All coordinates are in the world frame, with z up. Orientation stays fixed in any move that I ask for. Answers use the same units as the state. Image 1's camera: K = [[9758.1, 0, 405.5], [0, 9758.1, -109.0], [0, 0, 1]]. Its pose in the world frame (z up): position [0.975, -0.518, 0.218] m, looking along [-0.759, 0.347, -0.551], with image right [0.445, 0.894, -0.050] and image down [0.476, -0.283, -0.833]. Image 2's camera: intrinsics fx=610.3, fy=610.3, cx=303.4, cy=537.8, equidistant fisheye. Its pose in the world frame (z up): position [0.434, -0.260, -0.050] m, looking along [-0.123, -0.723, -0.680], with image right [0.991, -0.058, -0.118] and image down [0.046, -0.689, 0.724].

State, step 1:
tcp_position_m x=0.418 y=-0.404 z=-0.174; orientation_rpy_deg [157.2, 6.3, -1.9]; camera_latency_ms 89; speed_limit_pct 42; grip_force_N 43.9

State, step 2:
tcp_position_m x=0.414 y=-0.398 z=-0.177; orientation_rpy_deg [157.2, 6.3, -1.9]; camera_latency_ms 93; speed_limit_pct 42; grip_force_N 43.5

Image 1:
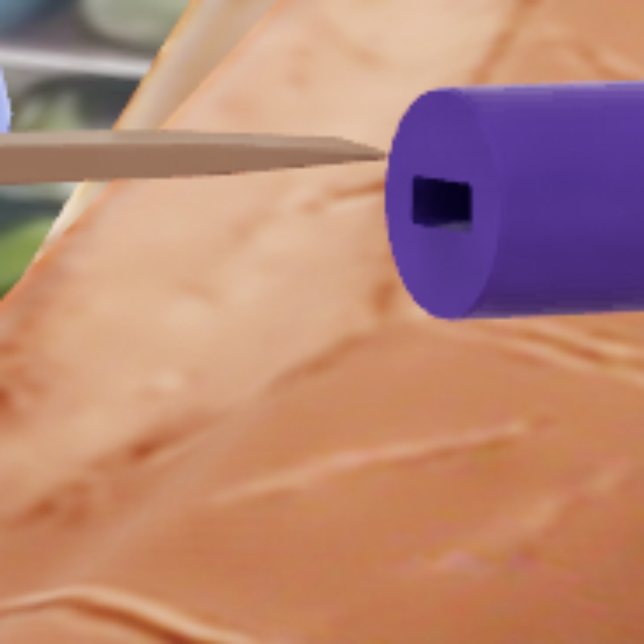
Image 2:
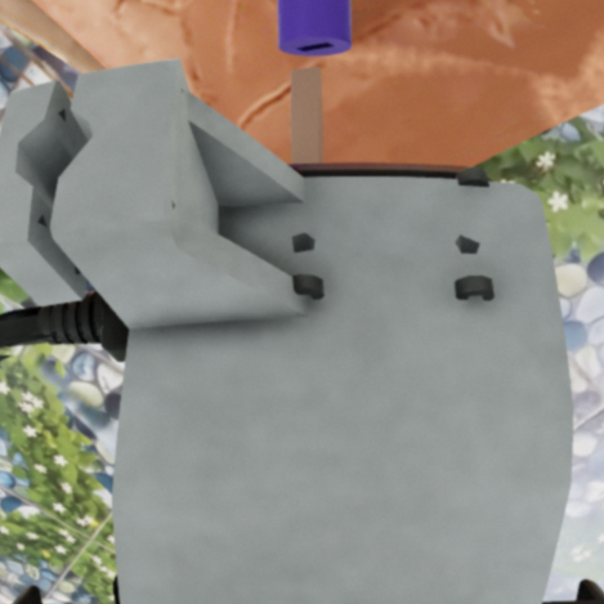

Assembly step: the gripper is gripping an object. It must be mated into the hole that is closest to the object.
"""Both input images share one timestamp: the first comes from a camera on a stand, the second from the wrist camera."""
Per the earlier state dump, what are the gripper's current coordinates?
x=0.414 y=-0.398 z=-0.177

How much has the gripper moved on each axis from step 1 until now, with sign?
x=-0.004 y=0.006 z=-0.003

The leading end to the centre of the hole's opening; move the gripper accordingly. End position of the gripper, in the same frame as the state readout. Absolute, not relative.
x=0.416 y=-0.392 z=-0.183
